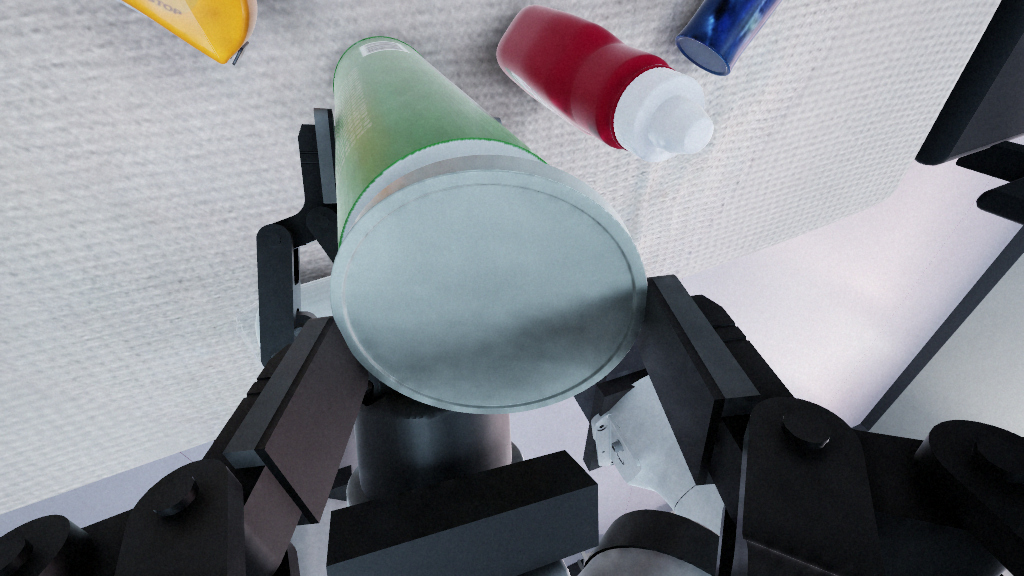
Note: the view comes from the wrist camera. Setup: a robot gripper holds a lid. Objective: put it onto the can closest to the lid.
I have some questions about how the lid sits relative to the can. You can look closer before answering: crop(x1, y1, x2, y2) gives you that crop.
crop(260, 0, 730, 470)
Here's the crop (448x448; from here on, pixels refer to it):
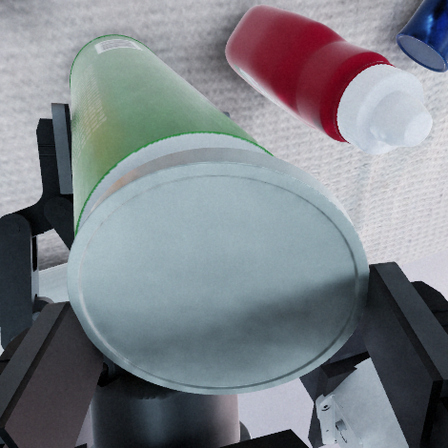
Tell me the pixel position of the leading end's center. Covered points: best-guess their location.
(220, 284)
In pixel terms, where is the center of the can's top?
(198, 248)
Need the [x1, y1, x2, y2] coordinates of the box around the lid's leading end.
[77, 147, 359, 372]
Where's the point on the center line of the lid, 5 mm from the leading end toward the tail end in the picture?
(220, 297)
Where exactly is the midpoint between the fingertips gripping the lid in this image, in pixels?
(224, 312)
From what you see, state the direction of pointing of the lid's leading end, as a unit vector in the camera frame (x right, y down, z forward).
[-0.03, -0.61, 0.80]
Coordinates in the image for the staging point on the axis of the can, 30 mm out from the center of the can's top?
(233, 317)
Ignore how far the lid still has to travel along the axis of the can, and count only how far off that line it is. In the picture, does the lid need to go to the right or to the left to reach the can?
It needs to go to the left.
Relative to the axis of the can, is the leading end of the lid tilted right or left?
right
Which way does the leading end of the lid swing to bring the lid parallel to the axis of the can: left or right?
left
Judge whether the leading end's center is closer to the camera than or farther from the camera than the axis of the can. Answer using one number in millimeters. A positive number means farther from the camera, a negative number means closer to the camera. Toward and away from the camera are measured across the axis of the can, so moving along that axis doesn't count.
-1.0
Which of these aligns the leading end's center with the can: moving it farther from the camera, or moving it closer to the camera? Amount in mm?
farther, 1.0 mm
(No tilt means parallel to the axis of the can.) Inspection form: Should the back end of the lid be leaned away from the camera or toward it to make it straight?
The back end should be leaned 7° away from the camera.
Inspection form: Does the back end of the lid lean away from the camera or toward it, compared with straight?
The back end leans 7° toward the camera.
